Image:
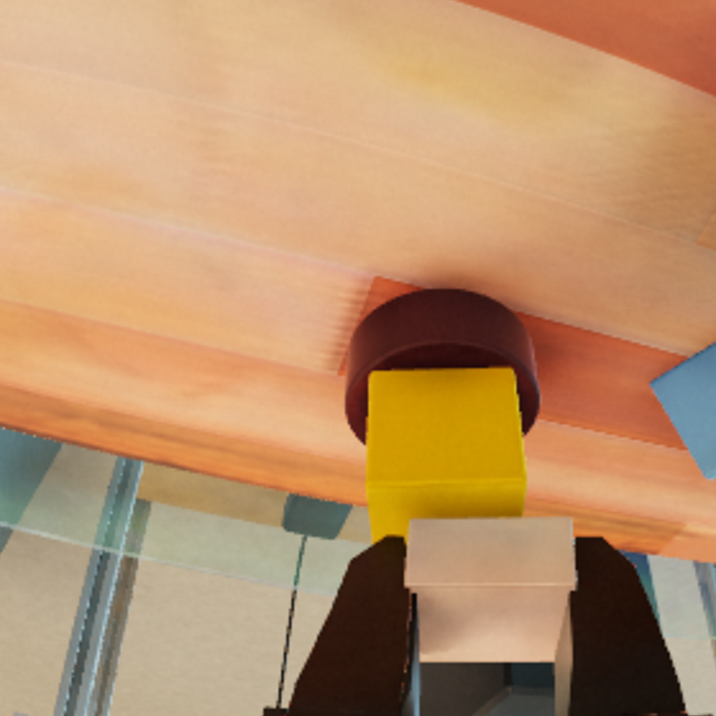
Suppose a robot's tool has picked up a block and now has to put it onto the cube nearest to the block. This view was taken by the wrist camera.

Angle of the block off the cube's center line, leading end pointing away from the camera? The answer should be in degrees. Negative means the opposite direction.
+3
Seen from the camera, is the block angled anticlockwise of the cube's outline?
Yes
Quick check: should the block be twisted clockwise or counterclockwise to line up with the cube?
clockwise
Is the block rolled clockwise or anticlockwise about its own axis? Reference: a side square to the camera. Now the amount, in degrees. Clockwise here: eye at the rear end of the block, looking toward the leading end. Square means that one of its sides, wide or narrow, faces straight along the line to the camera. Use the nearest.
0°
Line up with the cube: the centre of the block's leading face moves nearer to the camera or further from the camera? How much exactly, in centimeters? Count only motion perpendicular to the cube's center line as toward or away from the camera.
nearer, 0.50 cm
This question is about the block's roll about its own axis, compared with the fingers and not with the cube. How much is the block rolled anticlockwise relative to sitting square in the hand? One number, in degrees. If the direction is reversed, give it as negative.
+2
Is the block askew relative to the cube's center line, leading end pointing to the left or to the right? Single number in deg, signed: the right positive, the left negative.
+4
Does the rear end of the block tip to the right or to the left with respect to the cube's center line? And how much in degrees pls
left, 4°
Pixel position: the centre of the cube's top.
(446, 529)
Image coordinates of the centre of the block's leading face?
(490, 561)
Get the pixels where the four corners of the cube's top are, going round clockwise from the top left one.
(363, 485), (529, 481), (517, 565), (374, 569)
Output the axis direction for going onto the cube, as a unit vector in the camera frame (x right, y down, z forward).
[0.01, -0.70, 0.71]
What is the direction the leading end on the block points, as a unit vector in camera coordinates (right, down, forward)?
[0.07, -0.67, 0.74]
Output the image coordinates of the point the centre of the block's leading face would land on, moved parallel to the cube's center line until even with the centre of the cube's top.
(489, 540)
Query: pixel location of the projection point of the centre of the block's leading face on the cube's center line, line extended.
(447, 550)
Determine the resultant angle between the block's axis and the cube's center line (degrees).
5°
